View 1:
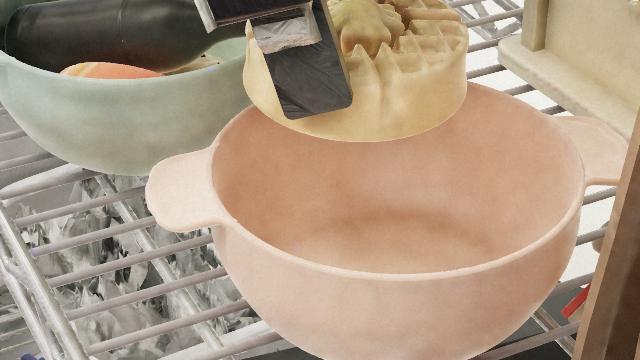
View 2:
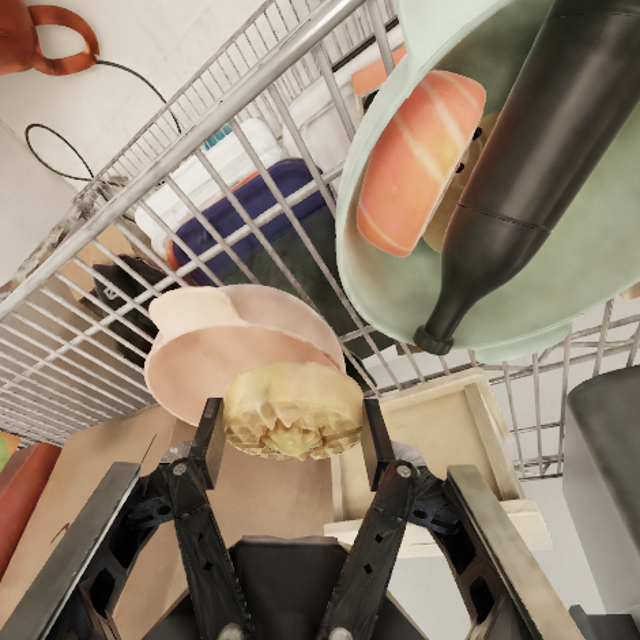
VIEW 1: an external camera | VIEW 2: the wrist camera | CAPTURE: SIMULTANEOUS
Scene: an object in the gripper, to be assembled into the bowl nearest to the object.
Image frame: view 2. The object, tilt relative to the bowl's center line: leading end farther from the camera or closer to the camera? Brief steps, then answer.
Leading end at [293, 399]
30 mm back along its center line: [291, 452]
If it were straight, that would be at [292, 451]
The difference has a component of 0.9 px farther from the camera
At about 0.85 px/mm, that's 0.9 / 0.85 = 1.1 mm
Its rear end leans asin(1.1 / 30) = 2° that way, so its leading end points closer to the camera
=> closer
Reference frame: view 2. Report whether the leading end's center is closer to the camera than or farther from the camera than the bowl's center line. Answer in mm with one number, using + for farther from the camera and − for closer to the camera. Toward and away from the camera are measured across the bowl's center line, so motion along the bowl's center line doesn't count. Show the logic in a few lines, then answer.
View 2: leading end at [293, 399], bowl at [248, 395]
View 1: leading end at [354, 86], bowl at [394, 163]
Let g be the gap along the axis, d the offset away from view 2's camera, and s the offset to the right in view 2
s ≈ 25.6 mm
In view 2 it looks -0.8 mm out along the axis: 0.84 g + 0.54 d - 0.04 s = -0.8
In view 1 it looks -13.7 mm across the axis (right is positive): 0.99 d + 0.15 s = -13.7
Solving: g = 11.7 mm, d = -17.7 mm
=> -17.7
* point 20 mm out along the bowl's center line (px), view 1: [396, 108]
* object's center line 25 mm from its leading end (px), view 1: [358, 17]
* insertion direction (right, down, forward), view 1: [0.00, 0.84, 0.55]
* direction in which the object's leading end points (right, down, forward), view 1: [-0.03, 0.83, 0.55]
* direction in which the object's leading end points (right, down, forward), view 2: [0.03, -0.83, 0.56]
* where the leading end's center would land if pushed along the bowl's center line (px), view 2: [293, 381]
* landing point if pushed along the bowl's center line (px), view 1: [354, 116]
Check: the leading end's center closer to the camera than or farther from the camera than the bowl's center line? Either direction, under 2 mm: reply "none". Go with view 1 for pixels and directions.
farther
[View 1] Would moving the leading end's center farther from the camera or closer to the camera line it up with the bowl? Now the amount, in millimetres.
closer, 28.1 mm
